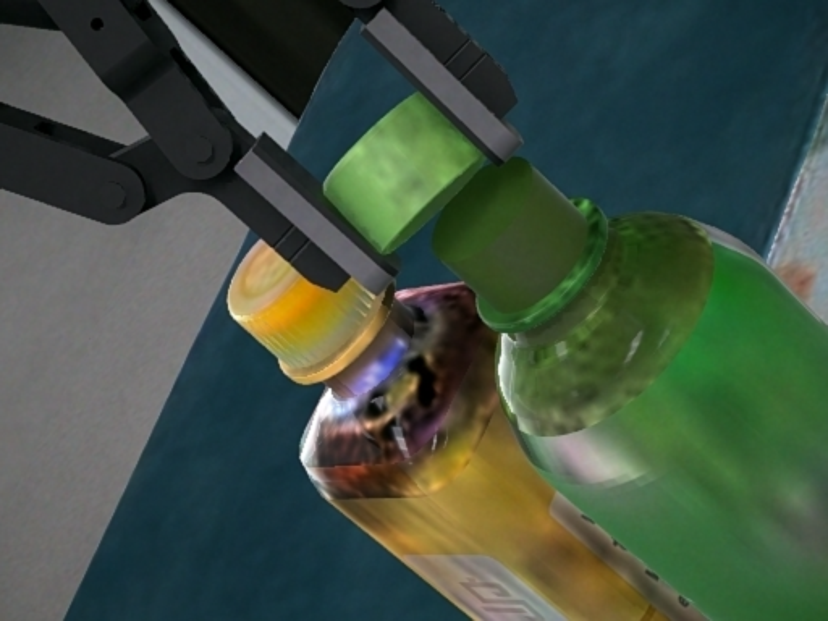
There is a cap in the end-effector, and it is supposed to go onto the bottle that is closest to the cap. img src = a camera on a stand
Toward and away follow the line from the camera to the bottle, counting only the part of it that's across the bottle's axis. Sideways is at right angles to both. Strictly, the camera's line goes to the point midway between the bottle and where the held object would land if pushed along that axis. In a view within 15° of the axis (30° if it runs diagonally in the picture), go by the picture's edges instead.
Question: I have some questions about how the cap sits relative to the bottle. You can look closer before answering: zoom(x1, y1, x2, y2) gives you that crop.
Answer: zoom(330, 90, 600, 360)
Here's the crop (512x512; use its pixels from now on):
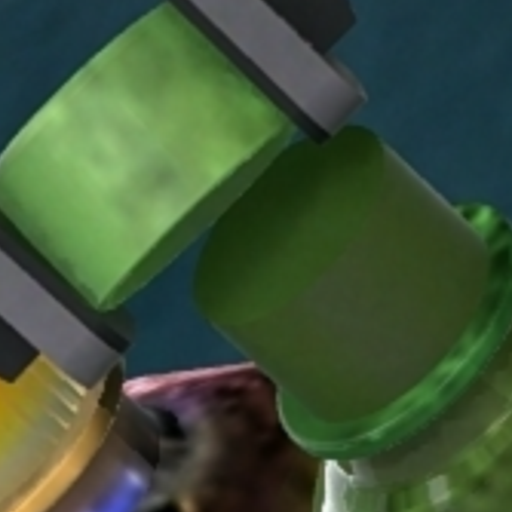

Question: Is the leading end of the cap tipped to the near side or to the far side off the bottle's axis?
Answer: Near side

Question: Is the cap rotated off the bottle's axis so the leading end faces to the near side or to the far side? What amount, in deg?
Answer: Near side, 33°

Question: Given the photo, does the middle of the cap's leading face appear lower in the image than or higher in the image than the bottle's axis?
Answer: Lower

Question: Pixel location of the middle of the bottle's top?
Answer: [287, 224]

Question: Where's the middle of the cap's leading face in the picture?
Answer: [201, 217]

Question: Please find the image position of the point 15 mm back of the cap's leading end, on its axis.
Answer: [100, 112]

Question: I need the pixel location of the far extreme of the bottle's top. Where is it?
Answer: [243, 184]

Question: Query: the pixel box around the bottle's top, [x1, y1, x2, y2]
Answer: [193, 123, 384, 326]

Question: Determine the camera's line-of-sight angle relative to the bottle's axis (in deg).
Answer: 62°

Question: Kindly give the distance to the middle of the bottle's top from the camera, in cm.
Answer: 47.7 cm

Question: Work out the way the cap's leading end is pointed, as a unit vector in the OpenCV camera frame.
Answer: [0.69, 0.72, -0.06]

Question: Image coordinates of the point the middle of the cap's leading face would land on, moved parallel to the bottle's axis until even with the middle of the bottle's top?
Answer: [253, 264]
